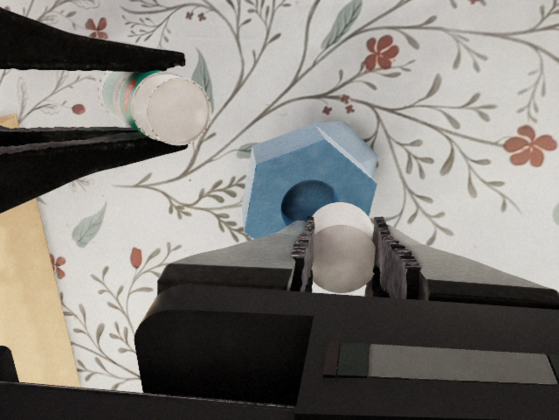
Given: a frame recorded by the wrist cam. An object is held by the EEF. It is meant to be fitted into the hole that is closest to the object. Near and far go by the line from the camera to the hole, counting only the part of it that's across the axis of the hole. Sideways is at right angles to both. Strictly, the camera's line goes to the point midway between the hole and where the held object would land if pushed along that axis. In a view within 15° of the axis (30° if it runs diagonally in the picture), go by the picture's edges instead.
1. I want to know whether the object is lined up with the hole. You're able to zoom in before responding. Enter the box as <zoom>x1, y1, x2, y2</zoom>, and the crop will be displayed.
<zoom>240, 120, 410, 290</zoom>
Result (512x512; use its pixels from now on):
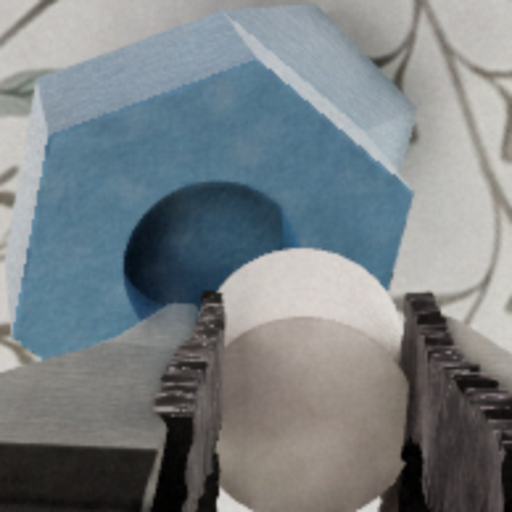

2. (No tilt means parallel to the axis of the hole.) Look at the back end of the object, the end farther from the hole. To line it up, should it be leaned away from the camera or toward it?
Away

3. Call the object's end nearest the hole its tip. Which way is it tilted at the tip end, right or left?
right

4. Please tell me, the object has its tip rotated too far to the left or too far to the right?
Too far to the right.

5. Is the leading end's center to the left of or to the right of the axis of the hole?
Right

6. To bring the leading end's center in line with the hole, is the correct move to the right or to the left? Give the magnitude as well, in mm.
Left, 5 mm
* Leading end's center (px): [301, 344]
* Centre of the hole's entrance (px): [212, 267]
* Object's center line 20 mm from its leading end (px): [303, 420]
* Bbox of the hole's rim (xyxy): [123, 181, 301, 350]
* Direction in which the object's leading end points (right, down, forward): [0.09, -0.30, 0.95]

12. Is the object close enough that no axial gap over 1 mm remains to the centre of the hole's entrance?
No
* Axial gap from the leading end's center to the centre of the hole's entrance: 28 mm
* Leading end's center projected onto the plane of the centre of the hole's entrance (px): [253, 248]
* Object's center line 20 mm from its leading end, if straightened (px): [344, 431]
